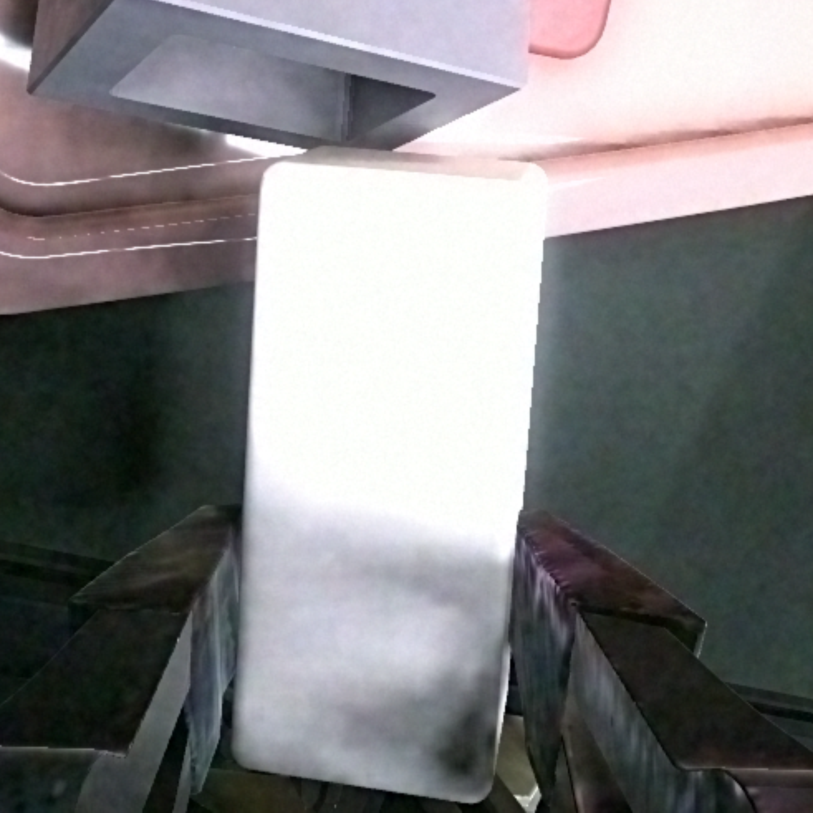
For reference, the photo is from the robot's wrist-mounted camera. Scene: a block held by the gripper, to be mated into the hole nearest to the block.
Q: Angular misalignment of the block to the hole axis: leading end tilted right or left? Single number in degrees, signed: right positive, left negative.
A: -1
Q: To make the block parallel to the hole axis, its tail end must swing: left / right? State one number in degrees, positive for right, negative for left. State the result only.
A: -1
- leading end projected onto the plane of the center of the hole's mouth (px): (415, 110)
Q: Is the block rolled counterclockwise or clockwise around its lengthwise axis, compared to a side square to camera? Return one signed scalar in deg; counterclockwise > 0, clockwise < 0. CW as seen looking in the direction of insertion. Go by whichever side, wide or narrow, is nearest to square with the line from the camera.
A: 9
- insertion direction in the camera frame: [0.05, -0.96, 0.26]
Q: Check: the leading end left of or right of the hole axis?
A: right
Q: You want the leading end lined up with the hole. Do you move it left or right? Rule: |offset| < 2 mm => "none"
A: left
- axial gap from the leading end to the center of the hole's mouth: 6.4 mm
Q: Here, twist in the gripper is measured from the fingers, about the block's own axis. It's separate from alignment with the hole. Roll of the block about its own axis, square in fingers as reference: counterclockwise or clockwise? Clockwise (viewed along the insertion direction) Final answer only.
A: counterclockwise
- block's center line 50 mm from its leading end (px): (386, 563)
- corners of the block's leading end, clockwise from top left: (259, 160), (311, 143), (548, 162), (536, 184)
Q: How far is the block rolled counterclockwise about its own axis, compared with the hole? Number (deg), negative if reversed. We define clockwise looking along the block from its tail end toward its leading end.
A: 37
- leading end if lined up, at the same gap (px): (265, 146)
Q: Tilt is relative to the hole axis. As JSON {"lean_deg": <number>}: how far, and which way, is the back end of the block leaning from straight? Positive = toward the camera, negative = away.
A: {"lean_deg": -22}
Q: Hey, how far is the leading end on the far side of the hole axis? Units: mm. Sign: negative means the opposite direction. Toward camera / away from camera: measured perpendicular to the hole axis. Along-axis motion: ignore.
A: 2.1
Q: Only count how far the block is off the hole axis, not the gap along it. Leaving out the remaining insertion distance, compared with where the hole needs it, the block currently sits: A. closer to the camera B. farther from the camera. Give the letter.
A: B
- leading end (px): (413, 161)
